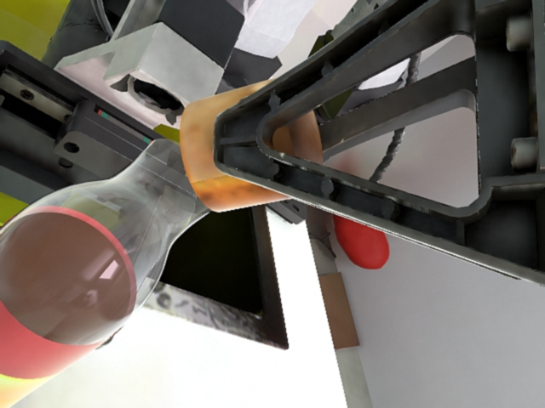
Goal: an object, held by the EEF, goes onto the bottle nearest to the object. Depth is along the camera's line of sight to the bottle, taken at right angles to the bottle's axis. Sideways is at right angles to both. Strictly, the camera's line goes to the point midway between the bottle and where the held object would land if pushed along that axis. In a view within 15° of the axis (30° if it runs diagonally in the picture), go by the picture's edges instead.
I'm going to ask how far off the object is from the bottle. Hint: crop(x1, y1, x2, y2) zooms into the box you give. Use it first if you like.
crop(70, 10, 360, 300)
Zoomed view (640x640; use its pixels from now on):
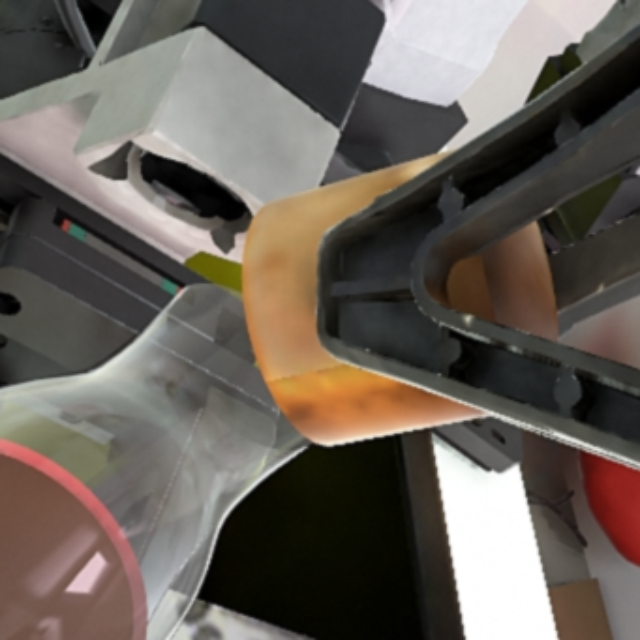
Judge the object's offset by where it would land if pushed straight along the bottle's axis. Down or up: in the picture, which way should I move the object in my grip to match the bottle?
up
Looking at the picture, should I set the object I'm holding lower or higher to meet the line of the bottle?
higher
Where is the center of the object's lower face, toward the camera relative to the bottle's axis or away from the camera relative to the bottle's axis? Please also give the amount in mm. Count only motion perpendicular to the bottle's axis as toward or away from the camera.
away, 2.0 mm
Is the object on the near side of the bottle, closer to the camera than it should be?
No
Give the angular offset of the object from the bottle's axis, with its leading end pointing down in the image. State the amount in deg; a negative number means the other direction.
-24.3
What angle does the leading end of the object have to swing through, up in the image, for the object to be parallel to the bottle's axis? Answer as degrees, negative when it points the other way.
-24.3
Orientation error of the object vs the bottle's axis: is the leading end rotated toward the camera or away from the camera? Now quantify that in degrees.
toward, 1.0°
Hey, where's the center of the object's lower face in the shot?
(310, 323)
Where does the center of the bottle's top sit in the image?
(250, 364)
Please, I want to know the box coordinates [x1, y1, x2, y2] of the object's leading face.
[242, 199, 367, 446]
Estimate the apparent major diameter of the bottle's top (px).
202 px
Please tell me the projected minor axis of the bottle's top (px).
112 px
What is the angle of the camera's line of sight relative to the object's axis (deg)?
63.4°
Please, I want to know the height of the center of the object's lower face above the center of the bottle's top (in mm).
9.9 mm
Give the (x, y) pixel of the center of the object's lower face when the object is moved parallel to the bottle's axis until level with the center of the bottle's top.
(262, 365)
